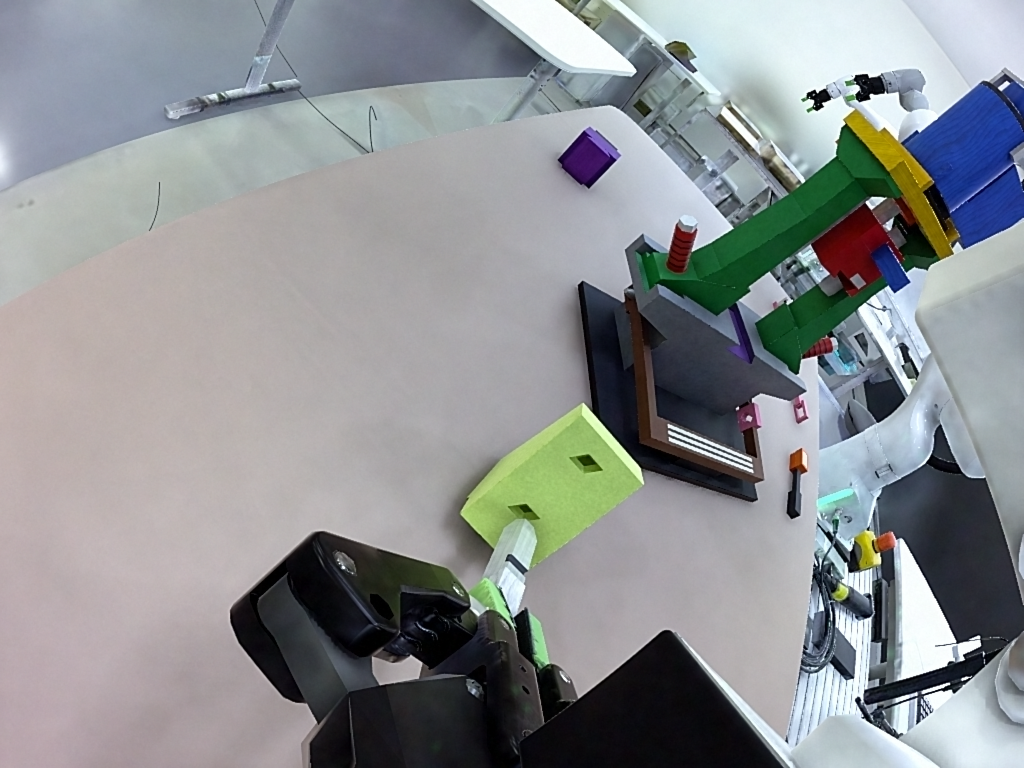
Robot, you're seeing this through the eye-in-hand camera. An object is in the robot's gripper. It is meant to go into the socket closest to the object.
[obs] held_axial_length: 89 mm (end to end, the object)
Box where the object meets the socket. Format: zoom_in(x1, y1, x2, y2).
zoom_in(470, 480, 580, 590)
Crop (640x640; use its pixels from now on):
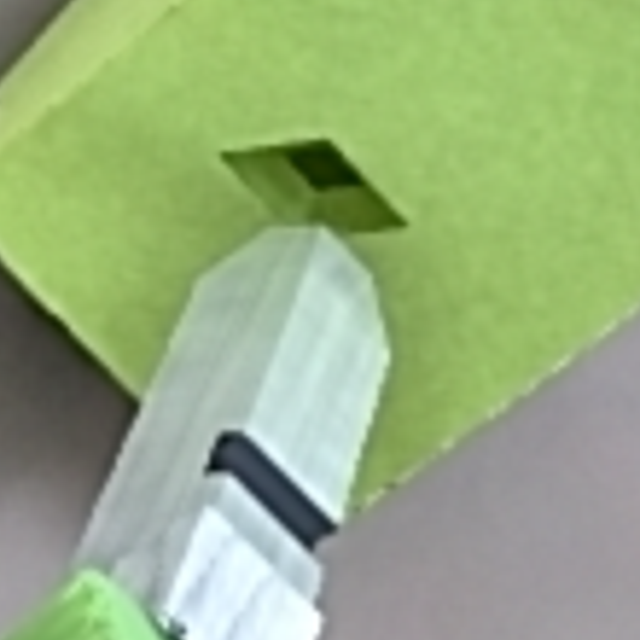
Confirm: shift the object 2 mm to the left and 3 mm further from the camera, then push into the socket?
Not yet. That move goes the wrong way. Tilt the object's rear end 3 degrees nearer to the camera, pivoting on its leading end. Shift the object 2 mm to the left and 3 mm nearer to the camera. Then slide it straight in.
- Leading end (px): (319, 251)
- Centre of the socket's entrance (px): (313, 190)
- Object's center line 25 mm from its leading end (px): (264, 397)
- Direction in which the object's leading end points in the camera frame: [0.19, -0.22, 0.96]
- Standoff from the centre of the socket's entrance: 6 mm
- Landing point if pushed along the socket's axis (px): (328, 224)
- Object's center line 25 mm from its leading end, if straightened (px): (276, 387)
